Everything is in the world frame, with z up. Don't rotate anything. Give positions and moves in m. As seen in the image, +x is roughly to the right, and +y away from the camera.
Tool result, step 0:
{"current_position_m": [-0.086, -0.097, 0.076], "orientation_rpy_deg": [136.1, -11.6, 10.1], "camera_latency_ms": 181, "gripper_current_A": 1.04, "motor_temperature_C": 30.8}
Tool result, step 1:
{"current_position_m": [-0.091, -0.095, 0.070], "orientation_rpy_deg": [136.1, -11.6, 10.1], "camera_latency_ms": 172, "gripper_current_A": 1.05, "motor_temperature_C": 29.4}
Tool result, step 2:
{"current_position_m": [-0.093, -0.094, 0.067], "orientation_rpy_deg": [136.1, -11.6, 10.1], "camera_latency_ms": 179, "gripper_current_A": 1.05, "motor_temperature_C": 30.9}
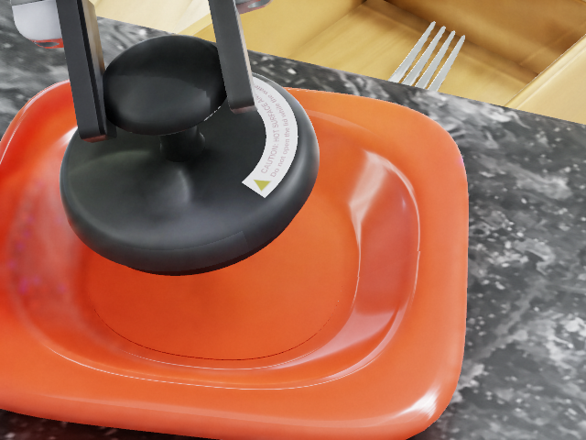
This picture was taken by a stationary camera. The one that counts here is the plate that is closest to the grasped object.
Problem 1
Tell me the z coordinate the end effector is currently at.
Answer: 0.067 m
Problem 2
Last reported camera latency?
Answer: 179 ms
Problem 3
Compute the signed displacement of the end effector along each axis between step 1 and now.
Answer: [-0.002, 0.001, -0.003]
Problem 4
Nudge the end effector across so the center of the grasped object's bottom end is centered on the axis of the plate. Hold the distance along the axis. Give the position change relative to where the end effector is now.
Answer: [0.007, 0.002, 0.000]
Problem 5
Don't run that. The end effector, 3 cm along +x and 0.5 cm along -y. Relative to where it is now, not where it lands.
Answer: [0.030, -0.005, 0.000]
